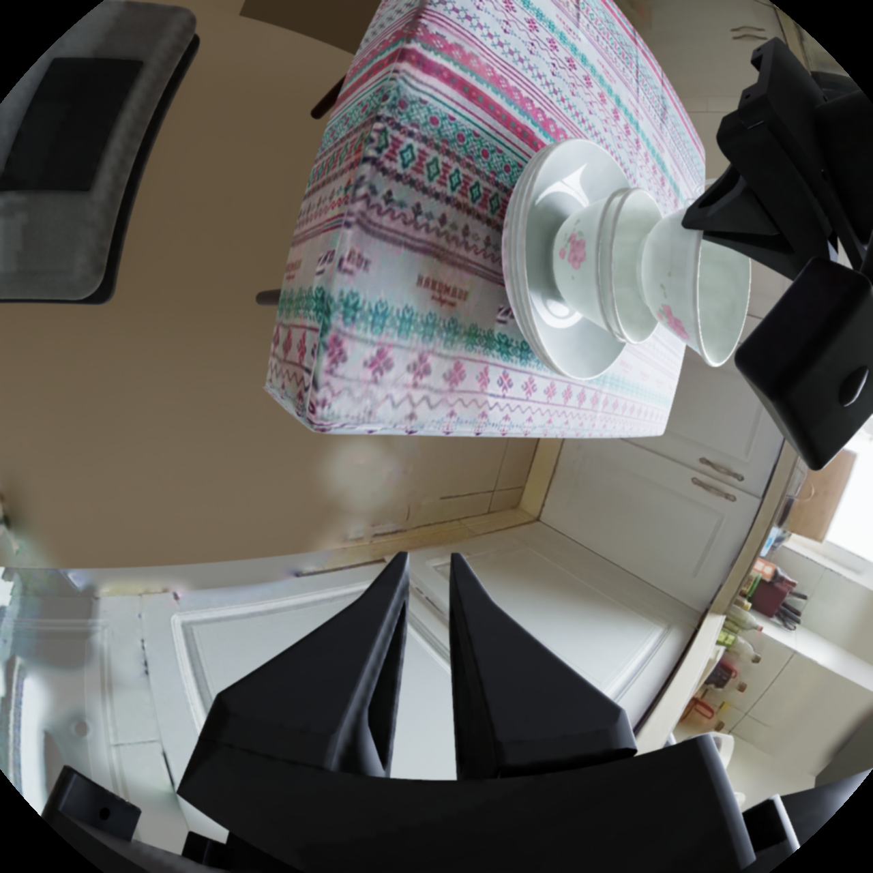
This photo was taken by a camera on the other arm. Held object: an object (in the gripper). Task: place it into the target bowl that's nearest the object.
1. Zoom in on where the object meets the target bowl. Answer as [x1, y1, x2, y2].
[500, 150, 760, 410]
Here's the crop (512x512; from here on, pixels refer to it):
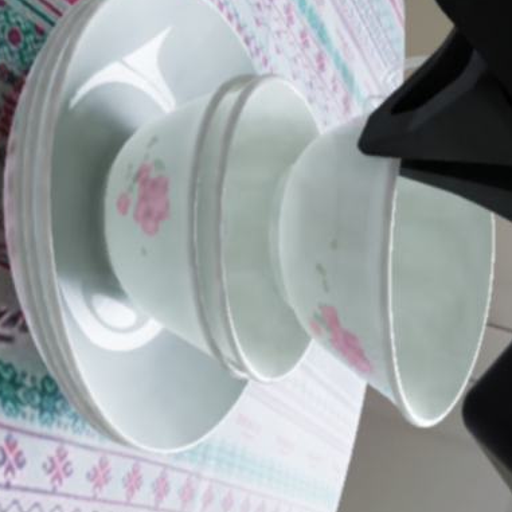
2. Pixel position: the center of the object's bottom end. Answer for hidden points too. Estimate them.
[307, 236]
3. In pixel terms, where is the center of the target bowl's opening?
[287, 231]
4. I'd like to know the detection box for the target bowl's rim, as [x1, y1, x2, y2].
[222, 84, 332, 376]
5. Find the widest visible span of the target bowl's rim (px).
292
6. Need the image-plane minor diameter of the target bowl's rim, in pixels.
110
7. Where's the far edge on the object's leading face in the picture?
[341, 240]
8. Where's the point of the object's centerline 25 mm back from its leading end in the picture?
[371, 245]
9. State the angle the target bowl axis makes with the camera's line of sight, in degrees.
68
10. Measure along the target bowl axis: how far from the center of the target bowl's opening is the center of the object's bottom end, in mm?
4.9 mm
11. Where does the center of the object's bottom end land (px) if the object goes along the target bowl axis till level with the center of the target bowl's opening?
[295, 235]
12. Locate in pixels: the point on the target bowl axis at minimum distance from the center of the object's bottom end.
[300, 233]
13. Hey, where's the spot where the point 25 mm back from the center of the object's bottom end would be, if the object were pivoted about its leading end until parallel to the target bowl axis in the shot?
[375, 245]
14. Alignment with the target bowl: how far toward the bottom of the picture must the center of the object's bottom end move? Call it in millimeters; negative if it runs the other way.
-1.0
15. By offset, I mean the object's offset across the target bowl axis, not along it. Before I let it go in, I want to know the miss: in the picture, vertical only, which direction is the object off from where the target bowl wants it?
Down
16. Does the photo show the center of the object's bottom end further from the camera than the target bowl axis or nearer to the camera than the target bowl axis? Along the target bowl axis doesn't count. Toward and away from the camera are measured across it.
Further
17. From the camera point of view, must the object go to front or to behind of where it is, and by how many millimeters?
To front, 7.7 mm
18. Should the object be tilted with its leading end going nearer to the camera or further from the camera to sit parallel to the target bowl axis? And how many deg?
9° nearer
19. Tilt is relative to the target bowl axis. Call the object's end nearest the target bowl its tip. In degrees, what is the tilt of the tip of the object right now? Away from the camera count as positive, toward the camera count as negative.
+9°
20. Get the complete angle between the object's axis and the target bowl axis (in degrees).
9
